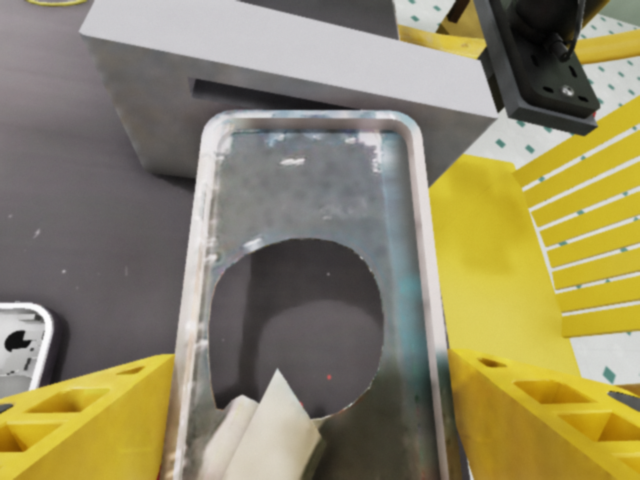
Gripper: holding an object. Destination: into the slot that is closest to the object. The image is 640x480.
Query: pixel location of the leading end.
[312, 117]
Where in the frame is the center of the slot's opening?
[298, 107]
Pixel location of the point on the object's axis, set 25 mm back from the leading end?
[312, 175]
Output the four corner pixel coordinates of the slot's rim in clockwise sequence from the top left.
[187, 76], [398, 116], [389, 132], [191, 97]
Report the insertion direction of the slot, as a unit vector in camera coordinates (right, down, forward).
[0.00, -0.91, 0.41]
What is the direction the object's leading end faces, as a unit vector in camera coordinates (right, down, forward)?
[0.00, -0.96, 0.29]
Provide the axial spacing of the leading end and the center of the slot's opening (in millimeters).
5.0
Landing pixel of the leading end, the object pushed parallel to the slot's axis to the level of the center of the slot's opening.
[312, 107]
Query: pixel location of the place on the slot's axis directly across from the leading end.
[298, 117]
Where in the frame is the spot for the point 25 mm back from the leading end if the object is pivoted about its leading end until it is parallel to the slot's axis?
[312, 170]
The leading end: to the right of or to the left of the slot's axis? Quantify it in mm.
5.5 mm right
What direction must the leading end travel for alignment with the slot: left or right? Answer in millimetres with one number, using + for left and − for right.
5.5
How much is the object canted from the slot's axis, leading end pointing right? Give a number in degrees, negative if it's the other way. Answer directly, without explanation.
-0.6
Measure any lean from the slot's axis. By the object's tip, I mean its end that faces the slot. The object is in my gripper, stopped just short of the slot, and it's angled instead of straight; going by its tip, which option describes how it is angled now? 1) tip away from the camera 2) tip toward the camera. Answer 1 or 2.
2
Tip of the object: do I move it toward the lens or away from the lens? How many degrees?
Away from the lens, 7.5°
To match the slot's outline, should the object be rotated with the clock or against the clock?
with
